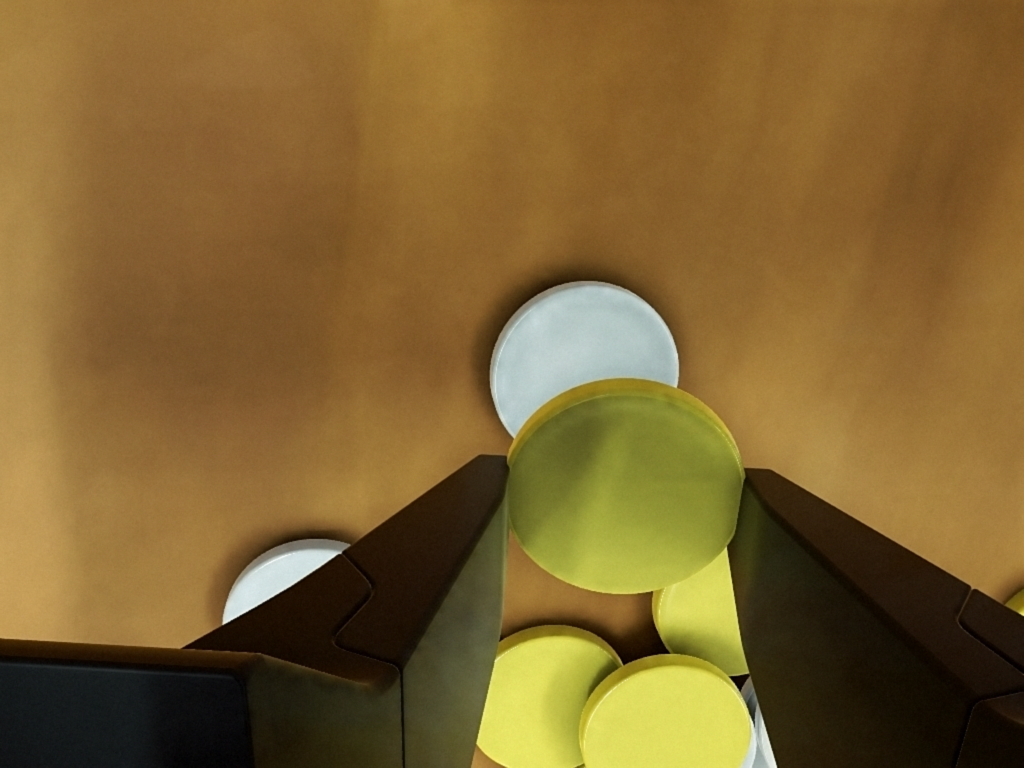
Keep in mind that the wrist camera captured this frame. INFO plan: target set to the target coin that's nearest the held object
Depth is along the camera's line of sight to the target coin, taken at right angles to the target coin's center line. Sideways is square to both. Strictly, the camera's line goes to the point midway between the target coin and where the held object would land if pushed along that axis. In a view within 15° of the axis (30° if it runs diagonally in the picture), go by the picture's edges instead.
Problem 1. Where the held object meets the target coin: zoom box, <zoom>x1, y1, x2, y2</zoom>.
<zoom>340, 180, 870, 710</zoom>
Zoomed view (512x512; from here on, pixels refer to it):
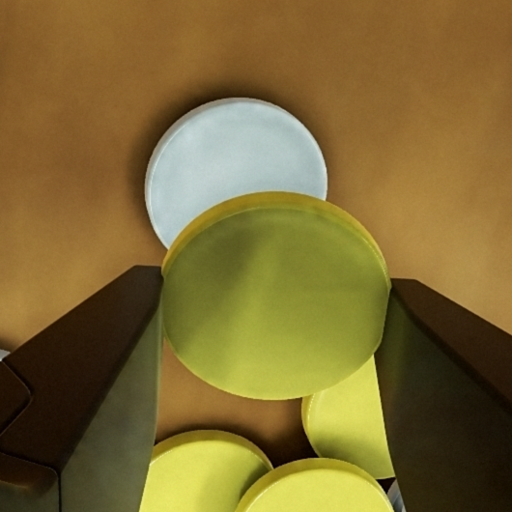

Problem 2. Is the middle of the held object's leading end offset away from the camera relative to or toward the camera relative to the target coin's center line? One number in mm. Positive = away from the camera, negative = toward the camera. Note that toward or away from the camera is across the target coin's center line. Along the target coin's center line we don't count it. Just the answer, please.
+3

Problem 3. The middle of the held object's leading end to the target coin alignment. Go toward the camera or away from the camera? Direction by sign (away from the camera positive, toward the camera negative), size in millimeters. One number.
-3

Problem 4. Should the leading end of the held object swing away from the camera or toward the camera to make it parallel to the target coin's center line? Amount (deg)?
1° away

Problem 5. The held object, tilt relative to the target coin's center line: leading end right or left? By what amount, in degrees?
13° right

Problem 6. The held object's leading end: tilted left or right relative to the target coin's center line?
Right
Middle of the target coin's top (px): [238, 192]
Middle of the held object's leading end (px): [272, 292]
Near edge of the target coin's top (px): [193, 115]
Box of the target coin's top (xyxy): [145, 102, 328, 277]
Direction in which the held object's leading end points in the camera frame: [0.06, -0.44, 0.90]
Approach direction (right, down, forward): [-0.12, -0.33, 0.94]
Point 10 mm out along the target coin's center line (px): [252, 215]
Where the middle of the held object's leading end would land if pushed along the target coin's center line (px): [229, 215]
